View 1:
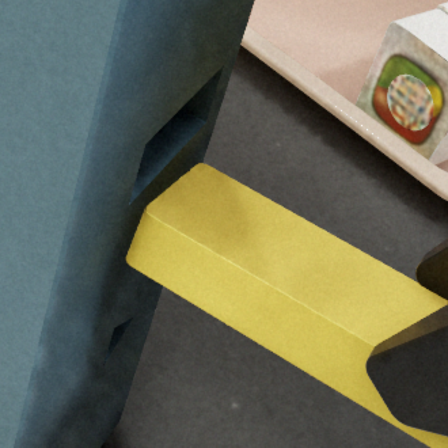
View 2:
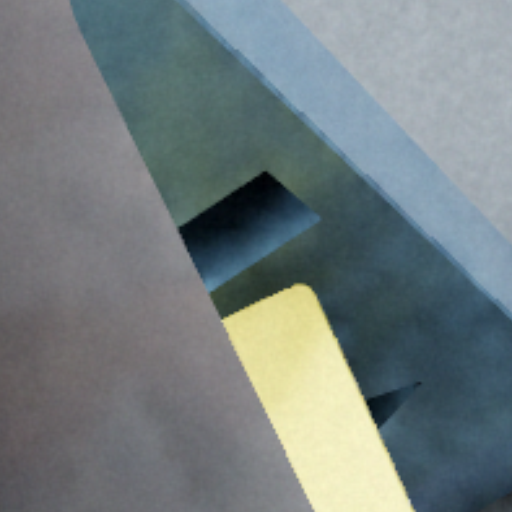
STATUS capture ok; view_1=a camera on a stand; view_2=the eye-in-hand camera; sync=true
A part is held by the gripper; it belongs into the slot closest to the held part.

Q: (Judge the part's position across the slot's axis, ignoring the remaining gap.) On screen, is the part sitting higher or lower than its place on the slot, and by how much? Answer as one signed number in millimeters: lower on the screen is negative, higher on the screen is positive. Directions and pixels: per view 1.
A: -12.0 mm
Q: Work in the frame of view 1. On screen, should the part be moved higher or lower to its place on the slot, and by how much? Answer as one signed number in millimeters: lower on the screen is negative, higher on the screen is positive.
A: +12.0 mm
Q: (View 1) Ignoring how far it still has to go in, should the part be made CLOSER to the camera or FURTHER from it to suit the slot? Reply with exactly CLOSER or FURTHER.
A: CLOSER
